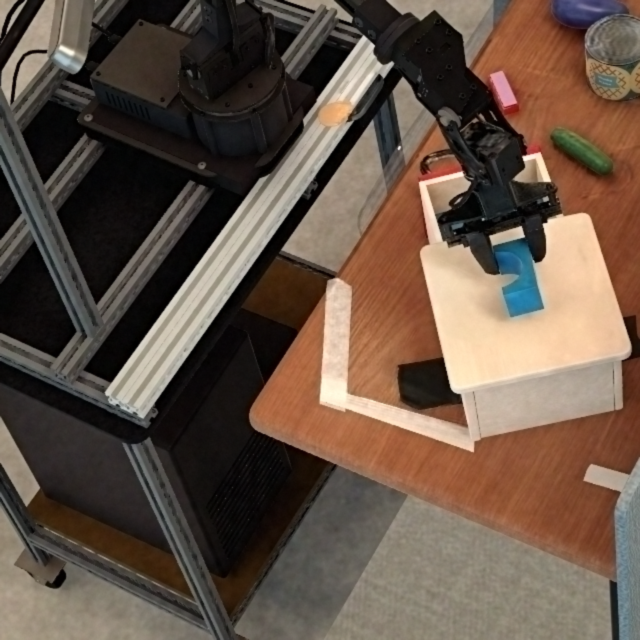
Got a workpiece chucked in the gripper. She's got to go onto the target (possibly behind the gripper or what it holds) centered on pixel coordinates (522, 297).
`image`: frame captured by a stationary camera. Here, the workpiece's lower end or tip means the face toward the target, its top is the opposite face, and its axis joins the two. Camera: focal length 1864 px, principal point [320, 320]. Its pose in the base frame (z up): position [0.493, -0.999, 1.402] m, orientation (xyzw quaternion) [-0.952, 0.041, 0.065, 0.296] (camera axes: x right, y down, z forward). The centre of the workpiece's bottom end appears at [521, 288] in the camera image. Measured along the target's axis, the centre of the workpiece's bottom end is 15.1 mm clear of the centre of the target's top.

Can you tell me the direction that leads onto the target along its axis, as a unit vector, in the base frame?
[0.00, 0.00, -1.00]

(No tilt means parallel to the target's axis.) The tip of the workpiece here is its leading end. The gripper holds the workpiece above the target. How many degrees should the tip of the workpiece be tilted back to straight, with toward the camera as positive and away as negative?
-8.5°

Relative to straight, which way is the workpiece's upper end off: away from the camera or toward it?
Its upper end is off away from the camera.

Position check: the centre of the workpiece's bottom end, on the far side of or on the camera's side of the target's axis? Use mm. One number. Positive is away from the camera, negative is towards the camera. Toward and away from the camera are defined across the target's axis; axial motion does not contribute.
-1.2

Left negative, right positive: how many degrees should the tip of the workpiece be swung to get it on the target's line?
-7.6°

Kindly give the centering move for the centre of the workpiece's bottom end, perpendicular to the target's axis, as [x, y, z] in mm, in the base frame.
[0.0, 1.2, 0.0]

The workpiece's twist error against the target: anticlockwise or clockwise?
The twist error is clockwise.

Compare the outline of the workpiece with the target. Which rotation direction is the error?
Clockwise

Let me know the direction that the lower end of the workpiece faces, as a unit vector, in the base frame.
[0.13, -0.15, -0.98]

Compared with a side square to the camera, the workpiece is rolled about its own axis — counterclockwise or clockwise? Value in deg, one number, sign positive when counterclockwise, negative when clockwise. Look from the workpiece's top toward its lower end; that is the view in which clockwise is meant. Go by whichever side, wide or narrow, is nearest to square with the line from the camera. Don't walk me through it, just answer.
-3.0
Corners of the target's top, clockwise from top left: [418, 246], [589, 209], [633, 351], [451, 390]
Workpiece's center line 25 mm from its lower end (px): [515, 268]
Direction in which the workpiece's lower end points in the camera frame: [0.28, 0.65, 0.70]
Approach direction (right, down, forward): [0.15, 0.56, 0.82]
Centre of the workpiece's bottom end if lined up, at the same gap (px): [521, 287]
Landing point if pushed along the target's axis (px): [522, 298]
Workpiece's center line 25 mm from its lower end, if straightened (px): [520, 270]
